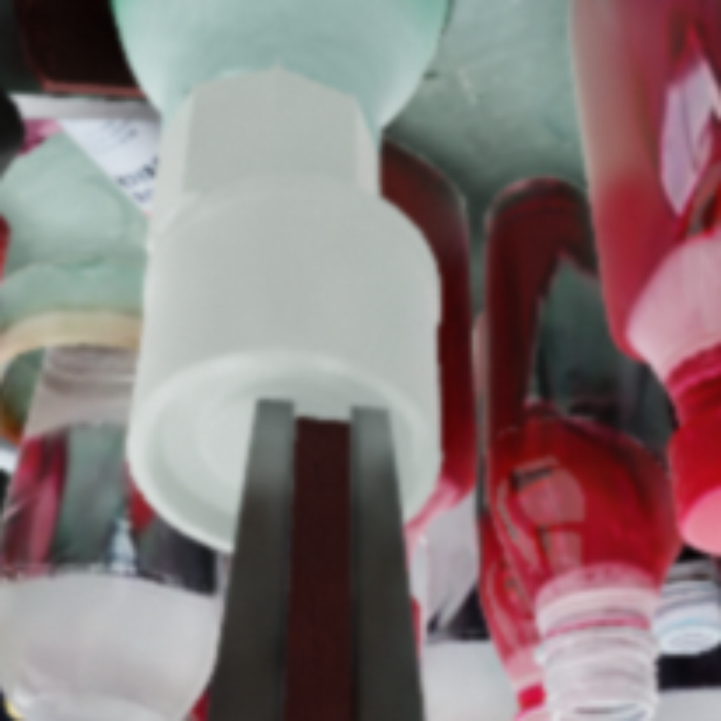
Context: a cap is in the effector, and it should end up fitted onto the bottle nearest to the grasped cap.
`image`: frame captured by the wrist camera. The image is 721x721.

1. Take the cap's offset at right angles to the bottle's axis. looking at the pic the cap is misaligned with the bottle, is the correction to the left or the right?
to the left
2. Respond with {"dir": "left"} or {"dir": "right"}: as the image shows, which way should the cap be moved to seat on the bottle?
{"dir": "left"}
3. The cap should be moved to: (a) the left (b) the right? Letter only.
a
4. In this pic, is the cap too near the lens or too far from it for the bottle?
Too near
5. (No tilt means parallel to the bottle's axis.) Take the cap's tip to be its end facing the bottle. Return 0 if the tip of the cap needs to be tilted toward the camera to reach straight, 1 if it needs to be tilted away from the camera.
0
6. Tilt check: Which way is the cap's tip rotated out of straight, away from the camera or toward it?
The tip is rotated 12° away from the camera.
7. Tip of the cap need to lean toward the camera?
Yes
